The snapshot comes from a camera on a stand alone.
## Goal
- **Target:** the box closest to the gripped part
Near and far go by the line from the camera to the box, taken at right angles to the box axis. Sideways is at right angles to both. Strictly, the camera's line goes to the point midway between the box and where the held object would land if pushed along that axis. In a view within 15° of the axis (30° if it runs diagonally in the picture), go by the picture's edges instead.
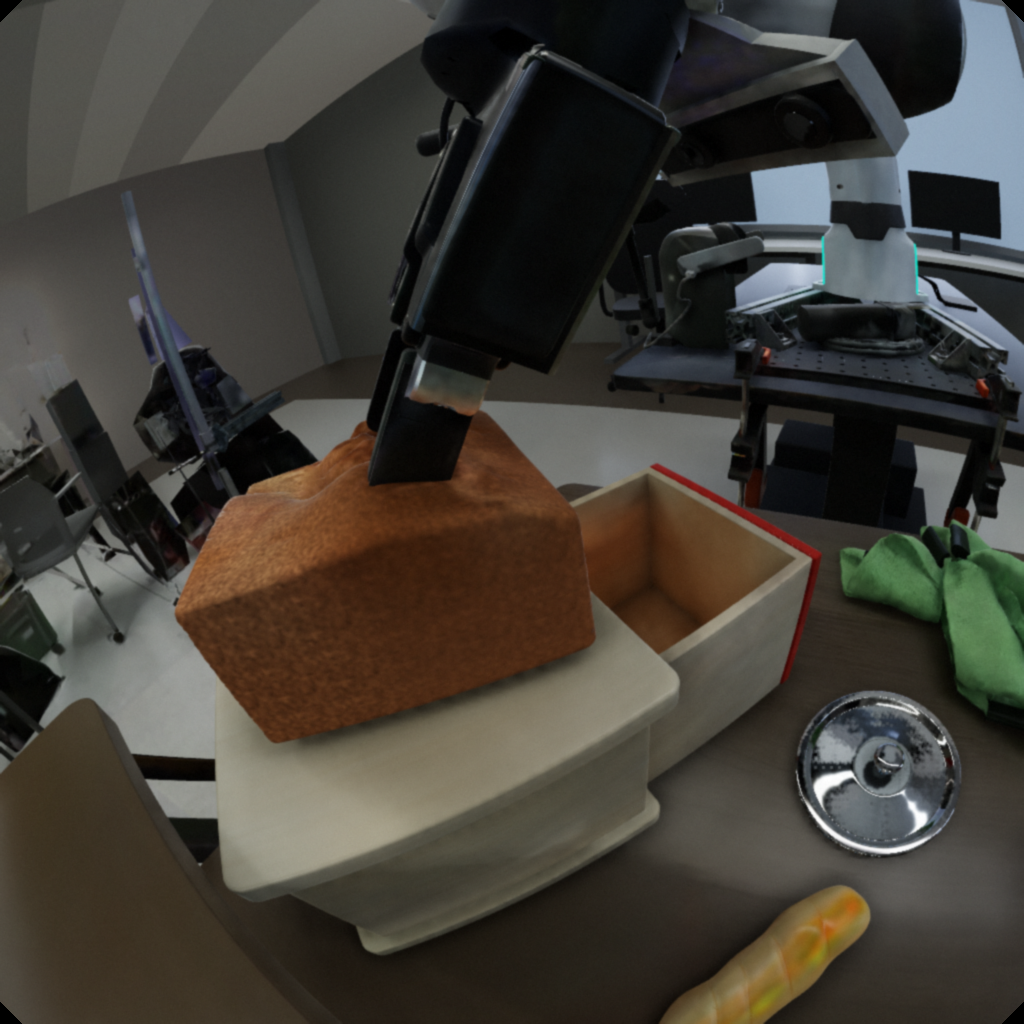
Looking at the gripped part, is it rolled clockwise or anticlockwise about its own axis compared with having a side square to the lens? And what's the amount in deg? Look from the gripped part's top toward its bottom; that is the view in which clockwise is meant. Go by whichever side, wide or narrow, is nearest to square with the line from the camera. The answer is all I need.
Clockwise, 8 degrees
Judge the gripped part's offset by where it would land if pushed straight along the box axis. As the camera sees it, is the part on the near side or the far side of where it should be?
the far side
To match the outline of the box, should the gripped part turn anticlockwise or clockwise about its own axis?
Anticlockwise
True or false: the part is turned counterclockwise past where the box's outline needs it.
False
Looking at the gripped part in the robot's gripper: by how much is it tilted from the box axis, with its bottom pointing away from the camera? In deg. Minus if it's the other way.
-1
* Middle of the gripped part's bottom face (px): (411, 607)
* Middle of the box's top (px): (386, 646)
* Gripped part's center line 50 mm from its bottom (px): (366, 494)
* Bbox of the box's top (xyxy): [219, 493, 690, 897]
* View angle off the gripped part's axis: 53 degrees
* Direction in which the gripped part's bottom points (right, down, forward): [0.19, 0.84, 0.50]
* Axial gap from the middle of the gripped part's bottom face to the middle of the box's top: 4 mm
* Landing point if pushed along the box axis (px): (414, 615)
